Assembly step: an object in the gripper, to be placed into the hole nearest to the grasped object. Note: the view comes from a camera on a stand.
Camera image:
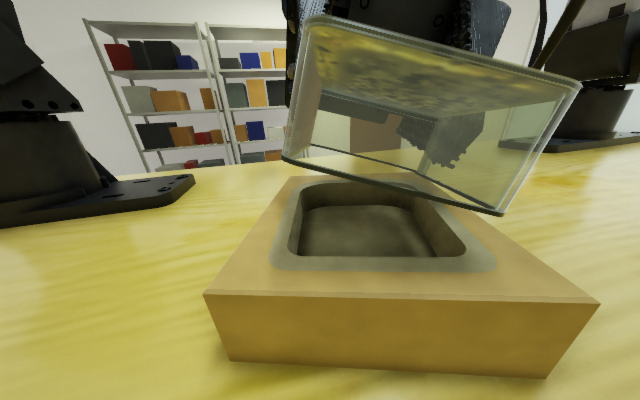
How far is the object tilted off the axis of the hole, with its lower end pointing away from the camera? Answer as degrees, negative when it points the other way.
-8

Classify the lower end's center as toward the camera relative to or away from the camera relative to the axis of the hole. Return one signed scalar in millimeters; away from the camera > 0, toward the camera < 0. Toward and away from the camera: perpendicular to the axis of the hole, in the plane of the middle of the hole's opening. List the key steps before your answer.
Lower end at x=369, y=166, hole at x=361, y=206
Gap along the axis ≈ 17.6 mm
Pushed straight in, it lands at x=367, y=213
Its miss has a component of 7.0 px toward the camera
Scale that way ≈ 1.16 px/mm
Offset = 7.0 / 1.16 = 6.0 mm
So: -6.0

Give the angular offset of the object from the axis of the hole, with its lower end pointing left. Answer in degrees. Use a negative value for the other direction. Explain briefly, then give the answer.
Lower end at x=369, y=166
20 mm back along its center line: x=390, y=102
If it were straight, that would be at x=372, y=99
The difference has a component of 18.9 px right
At about 3.53 px/mm, that's 18.9 / 3.53 = 5.4 mm
Its top leans asin(5.4 / 20) = 16° that way, so its lower end points left
So: +16

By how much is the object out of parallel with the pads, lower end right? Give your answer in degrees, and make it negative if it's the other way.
-1
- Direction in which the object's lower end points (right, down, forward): [-0.23, 0.92, 0.33]
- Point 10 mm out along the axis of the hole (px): x=362, y=182
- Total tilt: 17 degrees
